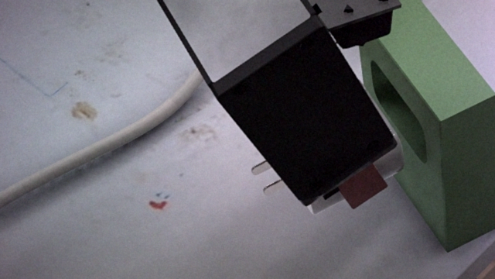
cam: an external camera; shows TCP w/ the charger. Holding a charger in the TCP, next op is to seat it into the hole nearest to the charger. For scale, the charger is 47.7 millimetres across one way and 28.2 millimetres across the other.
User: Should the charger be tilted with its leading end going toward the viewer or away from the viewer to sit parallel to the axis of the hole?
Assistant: away

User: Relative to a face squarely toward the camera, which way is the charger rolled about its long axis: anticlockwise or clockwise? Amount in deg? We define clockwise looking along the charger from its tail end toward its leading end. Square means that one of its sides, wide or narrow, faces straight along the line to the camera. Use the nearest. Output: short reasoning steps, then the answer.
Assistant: Across its leading end, its midline runs from (357, 86) to (405, 157)
Square to the camera, that would run from (358, 75) to (404, 165)
So it's rolled about 32° anticlockwise
Final answer: 32 deg anticlockwise

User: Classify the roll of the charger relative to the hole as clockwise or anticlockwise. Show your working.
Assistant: Across its leading end, its midline runs from (357, 86) to (405, 157)
Matched to the hole, that would run from (357, 87) to (405, 156)
So it's rolled about 2° clockwise
Final answer: clockwise

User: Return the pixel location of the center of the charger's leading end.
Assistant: (381, 120)

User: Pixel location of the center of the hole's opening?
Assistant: (398, 111)

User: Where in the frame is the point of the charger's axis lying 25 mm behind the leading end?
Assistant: (333, 145)

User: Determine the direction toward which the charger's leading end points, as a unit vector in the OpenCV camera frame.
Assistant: [0.89, -0.45, 0.10]

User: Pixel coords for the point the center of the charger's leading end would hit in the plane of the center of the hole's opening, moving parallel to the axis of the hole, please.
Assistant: (398, 112)
